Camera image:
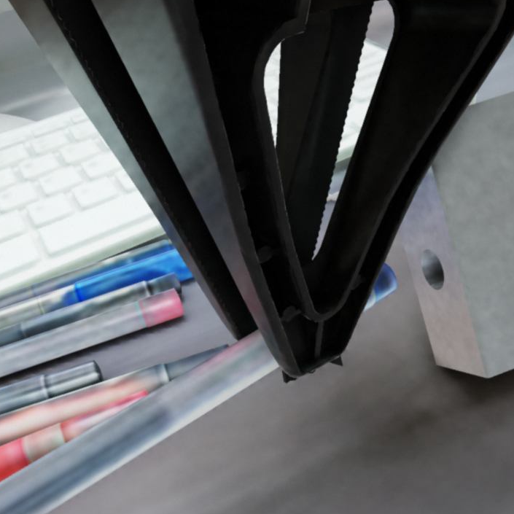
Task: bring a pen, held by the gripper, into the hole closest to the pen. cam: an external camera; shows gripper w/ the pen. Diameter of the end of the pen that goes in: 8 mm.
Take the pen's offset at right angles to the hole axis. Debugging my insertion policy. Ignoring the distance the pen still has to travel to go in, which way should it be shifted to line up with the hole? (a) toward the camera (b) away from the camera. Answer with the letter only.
b

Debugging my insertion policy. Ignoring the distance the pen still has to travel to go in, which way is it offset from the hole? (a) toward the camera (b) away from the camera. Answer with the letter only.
a

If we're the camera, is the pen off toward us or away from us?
toward us

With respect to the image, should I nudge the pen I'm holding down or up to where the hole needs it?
down

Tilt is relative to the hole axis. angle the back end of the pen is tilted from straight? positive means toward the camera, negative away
+15°

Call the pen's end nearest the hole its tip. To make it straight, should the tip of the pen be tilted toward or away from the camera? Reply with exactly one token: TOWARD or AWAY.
TOWARD

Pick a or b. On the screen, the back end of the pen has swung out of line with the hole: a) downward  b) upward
a

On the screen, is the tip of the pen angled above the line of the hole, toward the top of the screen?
Yes
